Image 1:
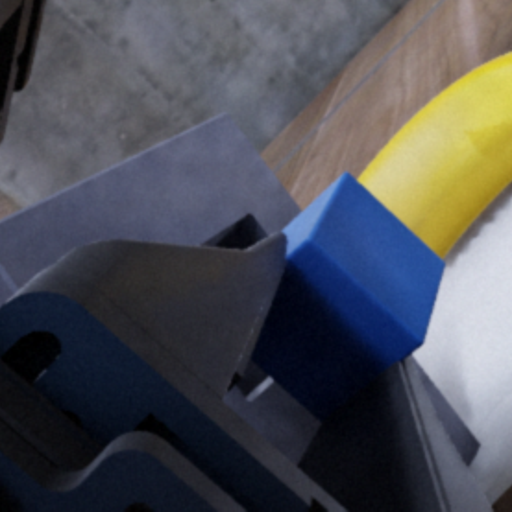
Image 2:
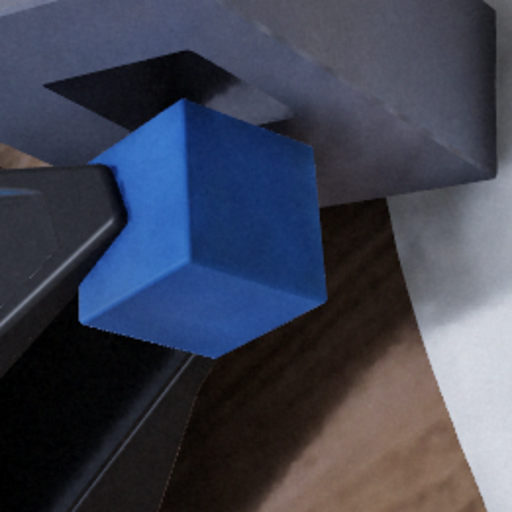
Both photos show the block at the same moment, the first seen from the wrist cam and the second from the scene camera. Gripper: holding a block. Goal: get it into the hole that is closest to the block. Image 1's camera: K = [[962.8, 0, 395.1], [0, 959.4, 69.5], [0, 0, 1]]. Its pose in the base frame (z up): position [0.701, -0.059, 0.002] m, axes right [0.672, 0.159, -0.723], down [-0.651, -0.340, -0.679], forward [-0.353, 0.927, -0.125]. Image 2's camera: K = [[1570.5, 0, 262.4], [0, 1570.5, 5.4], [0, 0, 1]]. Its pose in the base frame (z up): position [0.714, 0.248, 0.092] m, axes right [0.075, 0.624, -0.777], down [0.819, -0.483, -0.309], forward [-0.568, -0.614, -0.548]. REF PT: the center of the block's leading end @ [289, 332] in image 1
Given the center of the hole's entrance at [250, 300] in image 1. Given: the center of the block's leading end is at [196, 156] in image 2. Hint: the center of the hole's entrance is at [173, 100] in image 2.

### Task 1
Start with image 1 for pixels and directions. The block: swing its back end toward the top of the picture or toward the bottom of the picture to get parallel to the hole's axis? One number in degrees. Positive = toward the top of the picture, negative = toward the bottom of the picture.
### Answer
-3
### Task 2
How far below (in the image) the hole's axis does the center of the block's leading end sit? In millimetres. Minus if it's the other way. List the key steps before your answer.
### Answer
Leading end at [289, 332], hole at [250, 300]
Gap along the axis ≈ 5.5 mm
Pushed straight in, it lands at [272, 345]
Its miss has a component of 49.1 px toward the bottom of the picture
Scale that way ≈ 5.43 px/mm
Offset = 49.1 / 5.43 = 9.0 mm
=> 9.0
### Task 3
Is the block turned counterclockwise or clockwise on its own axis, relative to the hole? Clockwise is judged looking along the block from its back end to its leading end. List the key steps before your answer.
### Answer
Across its leading end, its midline runs from [237, 285] to [341, 379]
Matched to the hole, that would run from [244, 278] to [335, 388]
So it's rolled about 14° counterclockwise
=> counterclockwise
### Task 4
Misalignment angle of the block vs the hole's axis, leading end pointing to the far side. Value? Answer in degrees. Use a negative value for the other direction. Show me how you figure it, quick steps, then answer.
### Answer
Leading end at [289, 332]
20 mm back along its center line: [362, 269]
If it were straight, that would be at [356, 283]
The difference has a component of 14.7 px to the far side
At about 3.95 px/mm, that's 14.7 / 3.95 = 3.7 mm
Its back end leans asin(3.7 / 20) = 11° that way, so its leading end points to the near side
=> -11
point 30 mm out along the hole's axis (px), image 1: [345, 224]
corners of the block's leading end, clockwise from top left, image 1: [260, 250], [357, 338], [322, 426], [211, 326]
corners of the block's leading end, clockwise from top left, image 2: [78, 167], [182, 95], [315, 145], [208, 209]
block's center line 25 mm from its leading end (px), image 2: [203, 309]
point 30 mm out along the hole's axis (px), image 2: [155, 298]
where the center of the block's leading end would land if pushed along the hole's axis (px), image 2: [199, 122]
